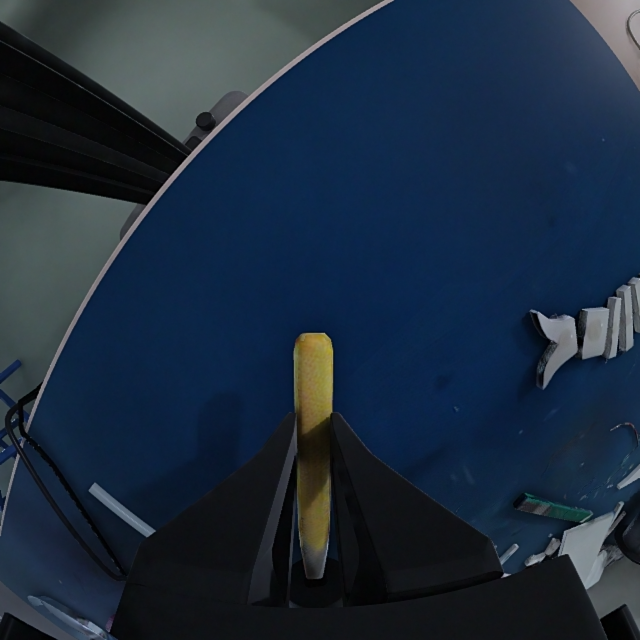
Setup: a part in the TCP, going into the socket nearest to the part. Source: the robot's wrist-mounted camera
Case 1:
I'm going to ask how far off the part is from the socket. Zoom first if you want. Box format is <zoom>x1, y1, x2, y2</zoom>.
<zoom>260, 510, 360, 610</zoom>
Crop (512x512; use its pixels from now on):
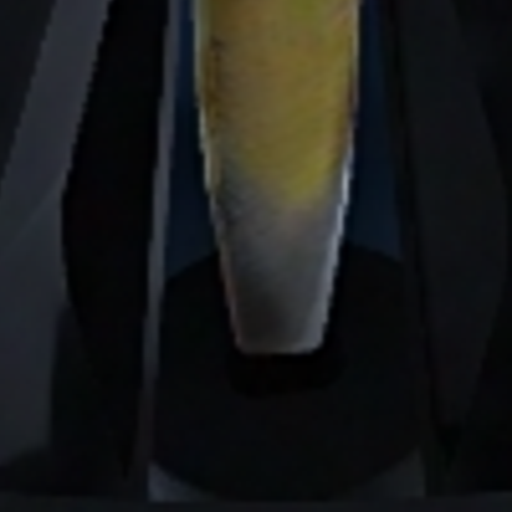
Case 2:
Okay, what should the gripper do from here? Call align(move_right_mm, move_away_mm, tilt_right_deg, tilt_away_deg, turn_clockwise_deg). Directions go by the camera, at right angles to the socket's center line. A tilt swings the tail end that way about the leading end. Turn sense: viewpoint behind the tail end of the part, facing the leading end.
align(-0.1, 0.6, -8, -5, 0)
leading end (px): (279, 338)
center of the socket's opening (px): (284, 362)
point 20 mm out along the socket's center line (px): (254, 257)
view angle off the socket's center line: 32 degrees
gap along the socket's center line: 6 mm
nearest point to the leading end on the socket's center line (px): (276, 334)
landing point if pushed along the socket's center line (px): (287, 366)
